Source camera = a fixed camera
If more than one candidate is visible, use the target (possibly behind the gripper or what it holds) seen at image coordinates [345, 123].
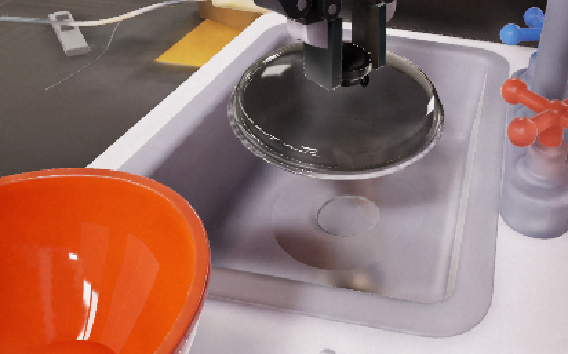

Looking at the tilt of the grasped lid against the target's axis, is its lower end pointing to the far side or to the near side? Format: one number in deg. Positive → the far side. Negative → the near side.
+5

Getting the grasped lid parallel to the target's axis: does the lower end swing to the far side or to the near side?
Near side

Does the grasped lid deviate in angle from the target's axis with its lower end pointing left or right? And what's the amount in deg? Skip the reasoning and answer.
4° left

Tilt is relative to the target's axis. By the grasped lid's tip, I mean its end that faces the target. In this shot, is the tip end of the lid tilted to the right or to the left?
It's tilted to the left.

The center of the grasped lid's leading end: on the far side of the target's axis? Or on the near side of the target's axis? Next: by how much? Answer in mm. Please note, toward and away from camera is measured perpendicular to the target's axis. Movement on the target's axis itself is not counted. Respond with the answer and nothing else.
1.3 mm to the far side

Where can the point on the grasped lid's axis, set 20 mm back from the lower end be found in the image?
[343, 79]

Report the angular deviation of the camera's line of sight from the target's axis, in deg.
56

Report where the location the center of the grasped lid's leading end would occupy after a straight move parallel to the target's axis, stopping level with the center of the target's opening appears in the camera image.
[340, 122]

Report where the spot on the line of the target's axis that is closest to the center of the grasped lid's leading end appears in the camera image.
[345, 108]

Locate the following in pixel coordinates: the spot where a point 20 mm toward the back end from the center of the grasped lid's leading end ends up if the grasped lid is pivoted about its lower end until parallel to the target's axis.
[340, 77]
